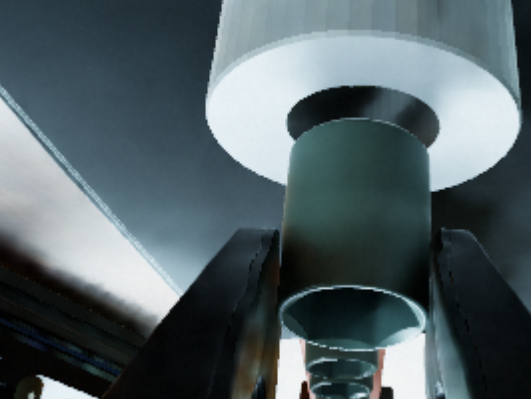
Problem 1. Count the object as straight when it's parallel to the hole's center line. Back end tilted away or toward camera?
toward

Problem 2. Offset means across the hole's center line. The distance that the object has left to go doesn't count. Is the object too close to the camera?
Yes.

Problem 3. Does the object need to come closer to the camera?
No.

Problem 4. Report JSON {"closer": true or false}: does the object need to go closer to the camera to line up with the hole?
{"closer": false}
